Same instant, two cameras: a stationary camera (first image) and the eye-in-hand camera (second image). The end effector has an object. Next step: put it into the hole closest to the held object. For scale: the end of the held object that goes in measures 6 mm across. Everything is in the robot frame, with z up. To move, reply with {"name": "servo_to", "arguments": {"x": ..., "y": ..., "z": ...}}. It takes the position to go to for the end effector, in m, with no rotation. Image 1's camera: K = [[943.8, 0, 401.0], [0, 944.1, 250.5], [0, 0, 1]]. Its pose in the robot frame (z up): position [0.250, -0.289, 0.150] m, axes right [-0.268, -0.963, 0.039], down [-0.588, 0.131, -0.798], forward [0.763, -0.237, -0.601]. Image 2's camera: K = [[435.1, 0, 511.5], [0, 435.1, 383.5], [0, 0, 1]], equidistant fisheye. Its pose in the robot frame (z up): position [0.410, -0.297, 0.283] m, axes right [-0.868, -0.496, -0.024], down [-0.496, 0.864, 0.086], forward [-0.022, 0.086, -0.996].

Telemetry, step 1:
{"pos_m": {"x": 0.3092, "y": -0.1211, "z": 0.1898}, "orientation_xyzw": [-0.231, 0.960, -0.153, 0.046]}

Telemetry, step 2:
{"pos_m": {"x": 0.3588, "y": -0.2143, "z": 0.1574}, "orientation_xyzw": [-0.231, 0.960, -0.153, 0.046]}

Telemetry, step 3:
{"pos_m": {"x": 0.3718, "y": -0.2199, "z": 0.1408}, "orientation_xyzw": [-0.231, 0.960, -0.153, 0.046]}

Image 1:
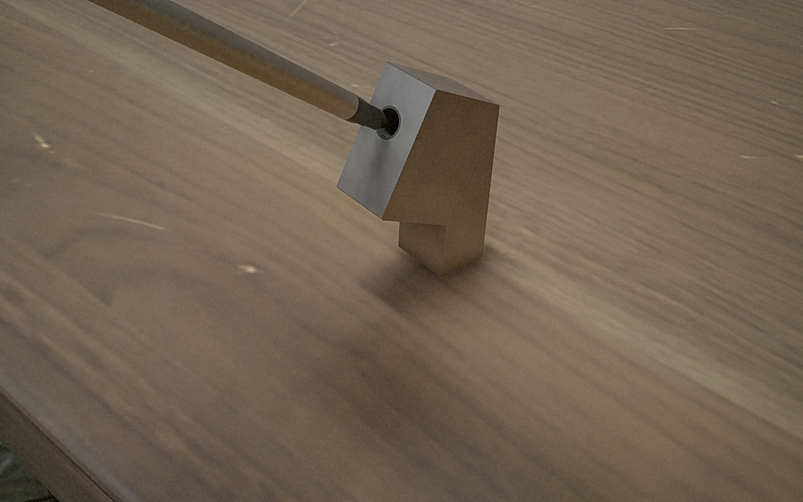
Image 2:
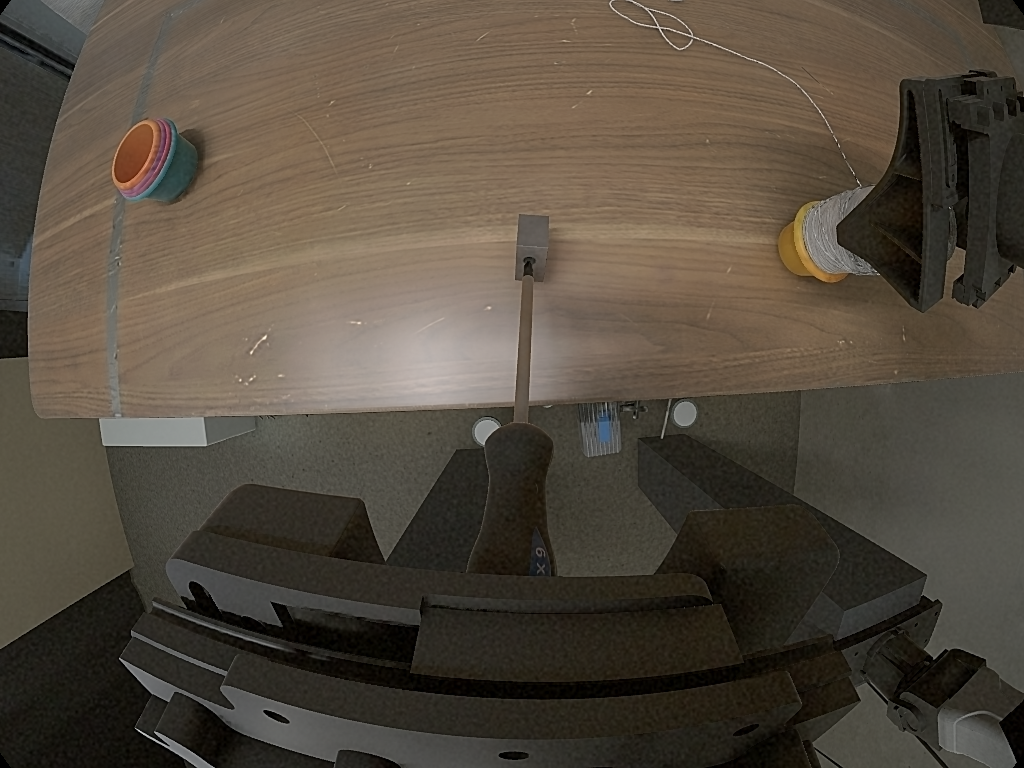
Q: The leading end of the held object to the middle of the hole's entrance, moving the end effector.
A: {"name": "servo_to", "arguments": {"x": 0.3718, "y": -0.2204, "z": 0.1412}}

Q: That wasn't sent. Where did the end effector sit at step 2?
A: {"x": 0.3588, "y": -0.2143, "z": 0.1574}
